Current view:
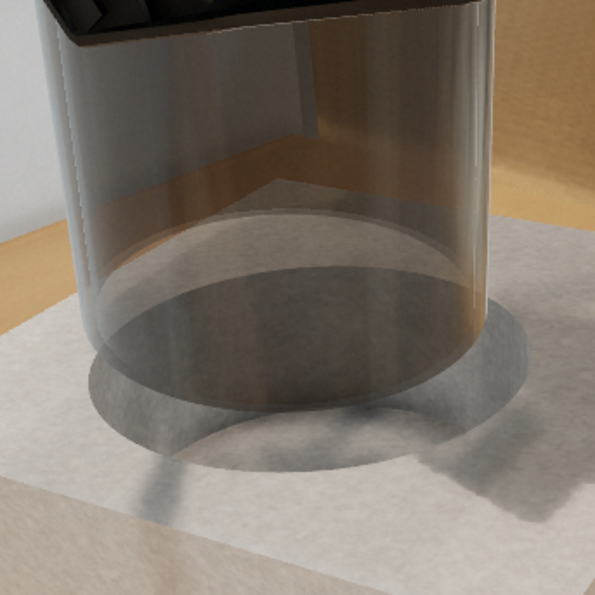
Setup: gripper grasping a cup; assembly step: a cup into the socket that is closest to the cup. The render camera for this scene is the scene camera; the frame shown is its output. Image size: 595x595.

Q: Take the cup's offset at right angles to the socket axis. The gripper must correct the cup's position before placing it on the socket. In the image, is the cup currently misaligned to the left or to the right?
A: To the left

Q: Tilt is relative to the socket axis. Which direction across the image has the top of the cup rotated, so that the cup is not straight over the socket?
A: Right

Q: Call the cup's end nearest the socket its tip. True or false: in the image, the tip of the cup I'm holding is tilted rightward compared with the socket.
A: False

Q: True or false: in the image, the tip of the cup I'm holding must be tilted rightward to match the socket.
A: True

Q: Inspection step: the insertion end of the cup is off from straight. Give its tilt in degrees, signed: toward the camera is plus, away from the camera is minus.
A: -5°

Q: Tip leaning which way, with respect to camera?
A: Away from the camera.

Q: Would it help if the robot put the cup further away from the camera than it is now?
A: No

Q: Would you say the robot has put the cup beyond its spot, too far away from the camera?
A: Yes
